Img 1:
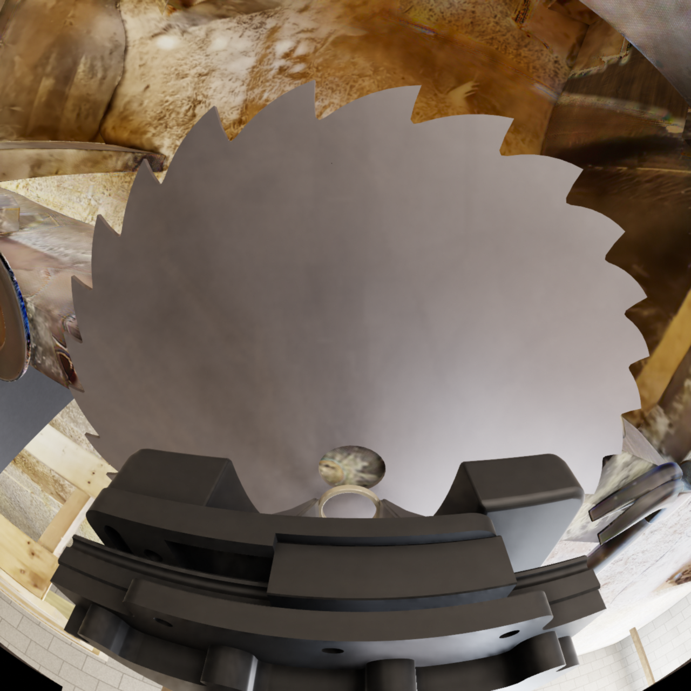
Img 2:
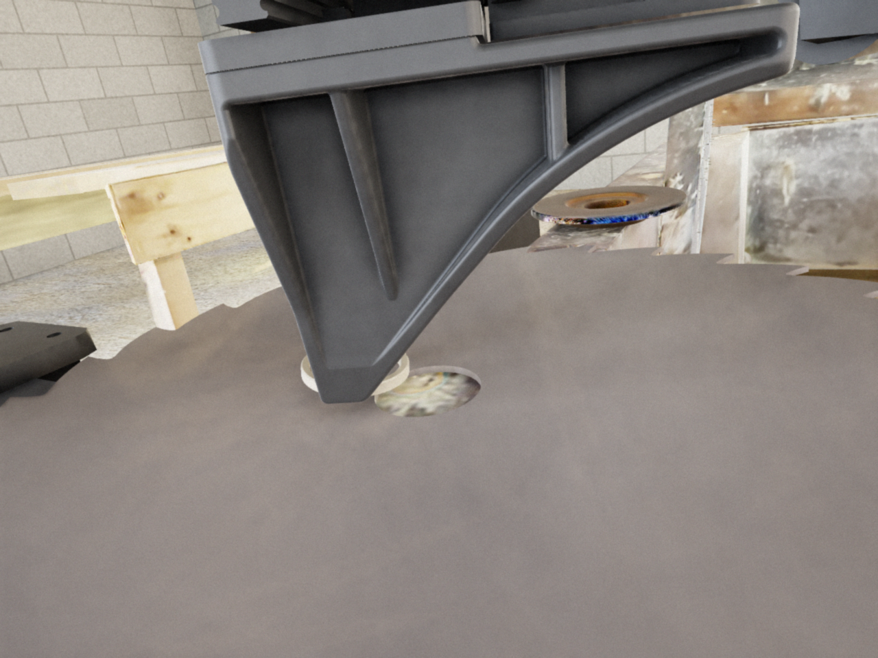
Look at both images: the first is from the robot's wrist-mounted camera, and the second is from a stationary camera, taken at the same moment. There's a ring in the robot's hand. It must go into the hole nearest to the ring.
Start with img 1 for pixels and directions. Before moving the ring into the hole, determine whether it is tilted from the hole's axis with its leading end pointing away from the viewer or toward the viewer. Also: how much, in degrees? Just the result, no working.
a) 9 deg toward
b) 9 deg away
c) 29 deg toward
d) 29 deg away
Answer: b

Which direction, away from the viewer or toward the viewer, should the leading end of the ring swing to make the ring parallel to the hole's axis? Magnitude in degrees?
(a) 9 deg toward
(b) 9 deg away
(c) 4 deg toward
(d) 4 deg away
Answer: a

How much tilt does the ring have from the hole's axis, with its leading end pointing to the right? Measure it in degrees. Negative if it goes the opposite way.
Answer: -1

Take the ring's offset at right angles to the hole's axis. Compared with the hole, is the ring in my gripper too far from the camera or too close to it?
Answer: It's too far from the camera.

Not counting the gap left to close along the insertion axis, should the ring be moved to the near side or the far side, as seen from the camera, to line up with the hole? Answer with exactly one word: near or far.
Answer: near

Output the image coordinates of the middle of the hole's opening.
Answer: (352, 470)

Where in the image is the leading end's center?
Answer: (349, 508)

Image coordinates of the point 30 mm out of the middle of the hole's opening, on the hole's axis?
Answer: (350, 523)

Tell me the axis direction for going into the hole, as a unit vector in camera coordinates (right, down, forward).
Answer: [0.04, -0.42, 0.91]

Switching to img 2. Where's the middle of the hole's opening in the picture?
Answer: (427, 389)

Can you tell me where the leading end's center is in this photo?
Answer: (356, 371)

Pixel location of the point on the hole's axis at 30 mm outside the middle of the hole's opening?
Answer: (410, 289)

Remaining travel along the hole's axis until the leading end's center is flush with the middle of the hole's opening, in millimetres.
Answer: 7 mm

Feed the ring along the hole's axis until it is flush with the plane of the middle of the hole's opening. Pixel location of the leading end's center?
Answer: (360, 393)

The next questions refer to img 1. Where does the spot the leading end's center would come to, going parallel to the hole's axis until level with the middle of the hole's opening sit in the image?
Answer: (349, 497)

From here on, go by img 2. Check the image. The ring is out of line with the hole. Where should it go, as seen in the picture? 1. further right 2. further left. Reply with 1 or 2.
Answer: 1

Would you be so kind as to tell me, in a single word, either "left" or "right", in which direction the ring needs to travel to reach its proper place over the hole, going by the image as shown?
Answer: right

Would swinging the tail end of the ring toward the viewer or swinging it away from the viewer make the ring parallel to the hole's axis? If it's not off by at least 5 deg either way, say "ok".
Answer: ok

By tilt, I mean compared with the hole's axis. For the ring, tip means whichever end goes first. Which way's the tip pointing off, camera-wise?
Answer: Away from the camera.
